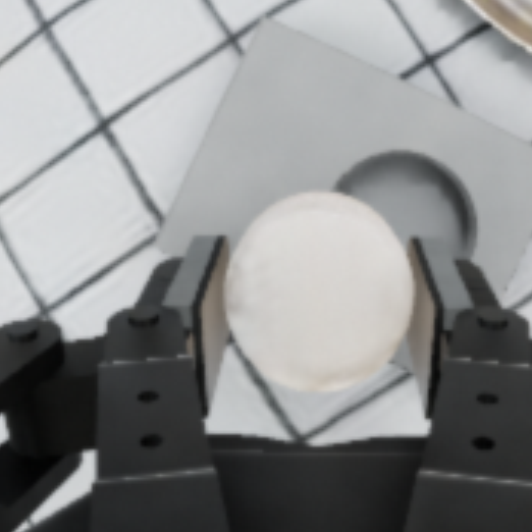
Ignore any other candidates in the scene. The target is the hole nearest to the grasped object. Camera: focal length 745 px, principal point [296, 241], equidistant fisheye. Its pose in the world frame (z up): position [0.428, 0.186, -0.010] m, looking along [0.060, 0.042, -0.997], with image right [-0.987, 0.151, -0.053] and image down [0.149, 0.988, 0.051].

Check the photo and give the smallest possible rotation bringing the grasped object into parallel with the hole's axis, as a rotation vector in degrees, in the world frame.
[7, 0, 0]

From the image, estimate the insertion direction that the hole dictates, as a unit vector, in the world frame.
[0.00, 0.00, -1.00]

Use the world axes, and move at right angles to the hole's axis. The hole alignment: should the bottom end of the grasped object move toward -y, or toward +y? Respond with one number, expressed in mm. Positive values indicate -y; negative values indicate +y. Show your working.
Move to the right ≈ 20.5 mm, along [-0.99, 0.15, 0.00]
Move toward the bottom of the picture ≈ -9.2 mm, along [0.15, 0.99, 0.00]
y: 20.5 × 0.15 + -9.2 × 0.99 = -6.0 mm
So: 6.0

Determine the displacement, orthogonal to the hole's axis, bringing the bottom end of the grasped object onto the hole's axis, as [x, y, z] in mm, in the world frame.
[-21.7, -6.0, 0.0]

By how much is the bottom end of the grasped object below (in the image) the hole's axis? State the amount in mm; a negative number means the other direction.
9.2

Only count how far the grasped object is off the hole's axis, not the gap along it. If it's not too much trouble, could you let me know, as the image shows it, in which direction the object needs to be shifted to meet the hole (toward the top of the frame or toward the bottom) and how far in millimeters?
Toward the top of the frame, 9.2 mm

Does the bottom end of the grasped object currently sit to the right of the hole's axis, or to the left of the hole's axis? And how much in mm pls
Left, 20.5 mm

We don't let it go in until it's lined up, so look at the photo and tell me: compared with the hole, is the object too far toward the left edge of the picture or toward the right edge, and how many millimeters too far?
Toward the left edge, 20.5 mm

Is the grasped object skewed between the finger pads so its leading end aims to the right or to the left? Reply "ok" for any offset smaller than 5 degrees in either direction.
ok
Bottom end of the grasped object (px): [318, 280]
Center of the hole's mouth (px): [399, 232]
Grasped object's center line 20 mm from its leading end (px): [318, 303]
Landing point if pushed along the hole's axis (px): [321, 267]
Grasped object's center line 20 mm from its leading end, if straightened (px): [316, 291]
